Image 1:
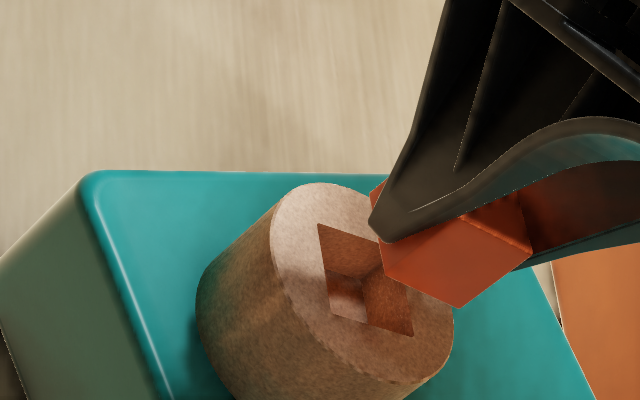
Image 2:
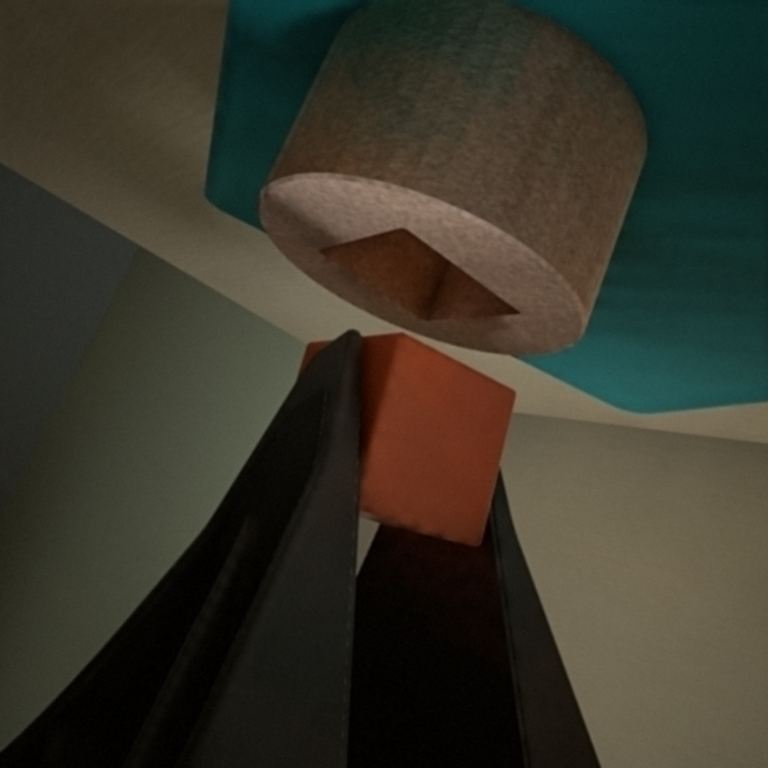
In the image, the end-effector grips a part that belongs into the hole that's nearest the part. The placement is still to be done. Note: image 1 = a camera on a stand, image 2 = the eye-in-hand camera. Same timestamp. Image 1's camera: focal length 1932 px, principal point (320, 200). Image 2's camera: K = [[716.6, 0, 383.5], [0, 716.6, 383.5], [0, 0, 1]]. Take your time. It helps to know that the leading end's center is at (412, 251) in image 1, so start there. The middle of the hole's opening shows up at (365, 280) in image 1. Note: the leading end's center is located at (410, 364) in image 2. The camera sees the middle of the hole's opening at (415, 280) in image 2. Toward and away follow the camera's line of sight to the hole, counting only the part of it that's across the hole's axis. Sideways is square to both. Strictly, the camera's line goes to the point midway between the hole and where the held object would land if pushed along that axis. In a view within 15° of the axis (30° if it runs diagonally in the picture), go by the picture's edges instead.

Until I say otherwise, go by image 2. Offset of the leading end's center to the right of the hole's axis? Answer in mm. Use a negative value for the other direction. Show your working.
Leading end at (410, 364), hole at (415, 280)
Gap along the axis ≈ 15.5 mm
Pushed straight in, it lands at (439, 293)
Its miss has a component of 26.7 px right
Scale that way ≈ 5.17 px/mm
Offset = 26.7 / 5.17 = 5.2 mm
Final answer: +5.2
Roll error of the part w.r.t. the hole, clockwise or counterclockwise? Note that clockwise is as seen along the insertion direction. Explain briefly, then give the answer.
Across its leading end, its midline runs from (350, 335) to (463, 390)
Matched to the hole, that would run from (347, 335) to (465, 390)
So it's rolled about 3° clockwise
Final answer: Clockwise
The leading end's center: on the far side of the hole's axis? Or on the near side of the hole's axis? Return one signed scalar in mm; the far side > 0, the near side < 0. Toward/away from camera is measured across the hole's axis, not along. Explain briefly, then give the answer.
Image 2: leading end at (410, 364), hole at (415, 280)
Image 1: leading end at (412, 251), hole at (365, 280)
Let g be the gap along the axis, d the offset away from image 2's camera, and s the offset to the right in image 2
s ≈ 5.2 mm
In image 2 it looks 14.9 mm out along the axis: 0.94 g + 0.35 d - 0.01 s = 14.9
In image 1 it looks 2.3 mm across the axis (down is positive): 0.98 d + 0.19 s = 2.3
Solving: g = 15.4 mm, d = 1.3 mm
Final answer: +1.3
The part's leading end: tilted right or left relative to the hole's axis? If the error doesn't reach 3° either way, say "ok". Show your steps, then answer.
Leading end at (410, 364)
20 mm back along its center line: (382, 466)
If it were straight, that would be at (370, 462)
The difference has a component of 12.0 px right
At about 5.44 px/mm, that's 12.0 / 5.44 = 2.2 mm
Its back end leans asin(2.2 / 20) = 6° that way, so its leading end points left
Final answer: Left
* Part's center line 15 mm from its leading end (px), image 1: (450, 222)
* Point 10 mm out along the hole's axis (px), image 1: (387, 262)
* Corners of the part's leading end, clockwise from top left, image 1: (366, 192), (440, 229), (459, 311), (383, 276)
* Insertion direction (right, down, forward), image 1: [-0.60, 0.53, 0.60]
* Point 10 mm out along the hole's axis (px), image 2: (396, 327)
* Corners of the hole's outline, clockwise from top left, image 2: (315, 250), (403, 226), (522, 314), (424, 321)
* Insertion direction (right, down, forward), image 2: [0.37, -0.90, 0.21]
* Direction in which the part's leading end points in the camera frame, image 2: [0.27, -0.94, 0.21]
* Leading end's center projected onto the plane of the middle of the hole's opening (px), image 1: (378, 279)
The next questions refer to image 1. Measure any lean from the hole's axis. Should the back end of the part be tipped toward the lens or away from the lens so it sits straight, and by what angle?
Toward the lens, 6°
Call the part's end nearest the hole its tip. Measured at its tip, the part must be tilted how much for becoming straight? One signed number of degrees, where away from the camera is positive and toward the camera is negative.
+6°
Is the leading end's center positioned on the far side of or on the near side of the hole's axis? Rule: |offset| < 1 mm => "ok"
Far side
